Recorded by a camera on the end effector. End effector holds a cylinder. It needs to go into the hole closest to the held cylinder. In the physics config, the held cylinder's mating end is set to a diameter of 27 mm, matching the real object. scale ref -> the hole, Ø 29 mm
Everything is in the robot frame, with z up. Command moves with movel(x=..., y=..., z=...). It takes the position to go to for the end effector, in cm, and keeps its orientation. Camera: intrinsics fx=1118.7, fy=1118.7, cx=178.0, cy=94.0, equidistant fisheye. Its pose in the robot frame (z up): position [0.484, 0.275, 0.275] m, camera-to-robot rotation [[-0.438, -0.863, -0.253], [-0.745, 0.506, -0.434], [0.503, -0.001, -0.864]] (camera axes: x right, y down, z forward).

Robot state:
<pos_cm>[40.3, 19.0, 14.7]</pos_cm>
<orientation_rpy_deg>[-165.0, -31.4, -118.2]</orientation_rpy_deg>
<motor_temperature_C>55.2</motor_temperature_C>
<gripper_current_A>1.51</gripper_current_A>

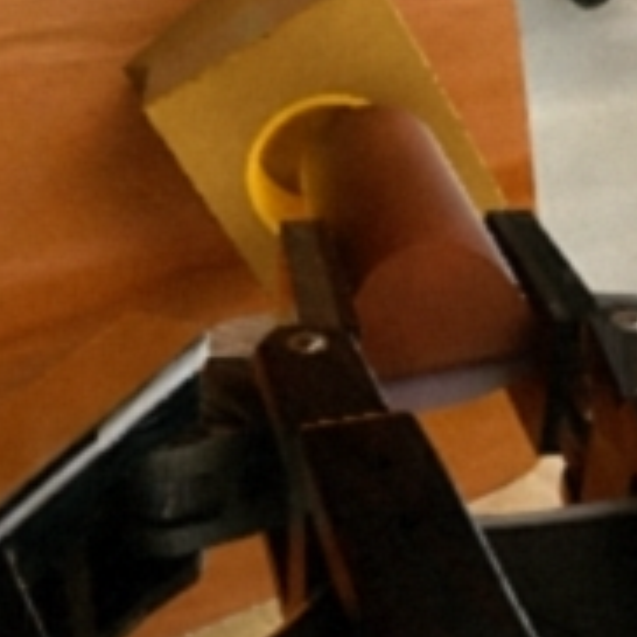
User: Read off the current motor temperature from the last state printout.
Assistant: 55.2 C
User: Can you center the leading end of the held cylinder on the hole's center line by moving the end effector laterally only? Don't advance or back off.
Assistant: movel(x=40.3, y=19.6, z=14.2)
